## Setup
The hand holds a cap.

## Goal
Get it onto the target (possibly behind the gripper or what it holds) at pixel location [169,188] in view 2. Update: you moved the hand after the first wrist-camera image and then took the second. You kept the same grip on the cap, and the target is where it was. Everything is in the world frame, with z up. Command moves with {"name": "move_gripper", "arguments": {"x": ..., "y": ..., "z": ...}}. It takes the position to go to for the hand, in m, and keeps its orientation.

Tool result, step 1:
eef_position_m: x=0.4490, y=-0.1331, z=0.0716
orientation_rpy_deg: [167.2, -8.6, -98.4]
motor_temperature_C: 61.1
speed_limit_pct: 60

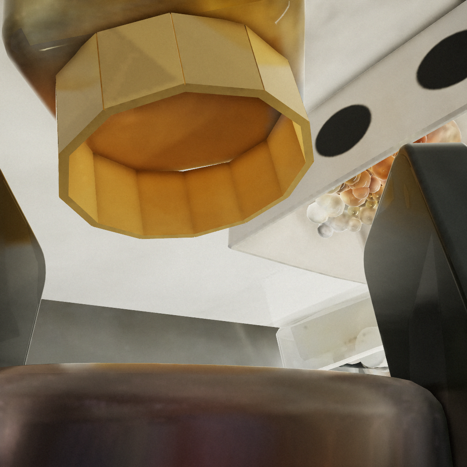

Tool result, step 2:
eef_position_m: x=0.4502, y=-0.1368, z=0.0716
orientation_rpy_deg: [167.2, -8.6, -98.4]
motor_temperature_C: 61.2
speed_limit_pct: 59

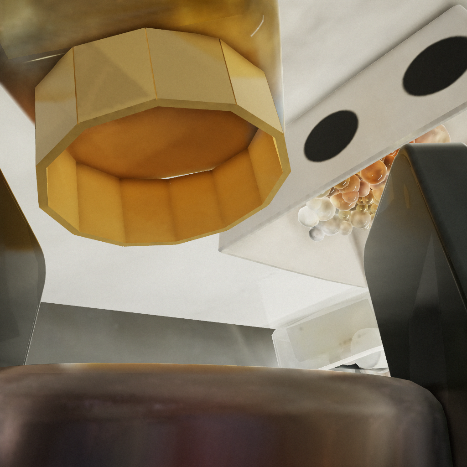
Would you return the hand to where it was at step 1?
{"name": "move_gripper", "arguments": {"x": 0.4490, "y": -0.1331, "z": 0.0716}}
